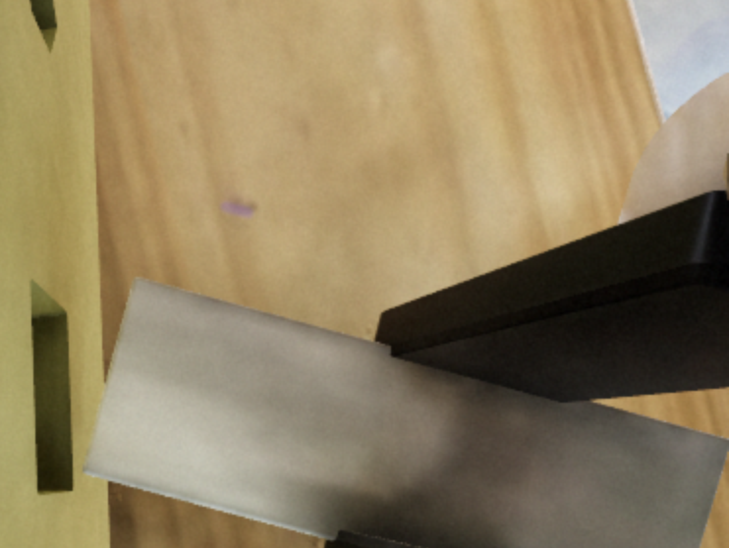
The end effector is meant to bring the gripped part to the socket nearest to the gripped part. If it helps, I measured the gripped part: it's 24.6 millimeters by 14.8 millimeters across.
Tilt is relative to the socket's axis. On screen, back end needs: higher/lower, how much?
Higher, 19°
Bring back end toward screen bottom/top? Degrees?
Toward screen top, 19°
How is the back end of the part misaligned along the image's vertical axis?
Tilted down
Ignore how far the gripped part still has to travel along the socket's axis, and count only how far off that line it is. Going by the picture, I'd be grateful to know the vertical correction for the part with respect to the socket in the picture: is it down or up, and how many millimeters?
Down, 1.4 mm
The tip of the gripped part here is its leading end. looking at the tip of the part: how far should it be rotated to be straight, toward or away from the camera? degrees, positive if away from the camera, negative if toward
+11°
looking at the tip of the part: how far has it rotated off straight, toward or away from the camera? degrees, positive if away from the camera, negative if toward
-11°
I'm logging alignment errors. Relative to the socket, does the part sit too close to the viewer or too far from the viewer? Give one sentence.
It sits too far from the viewer.
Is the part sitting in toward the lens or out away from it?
out
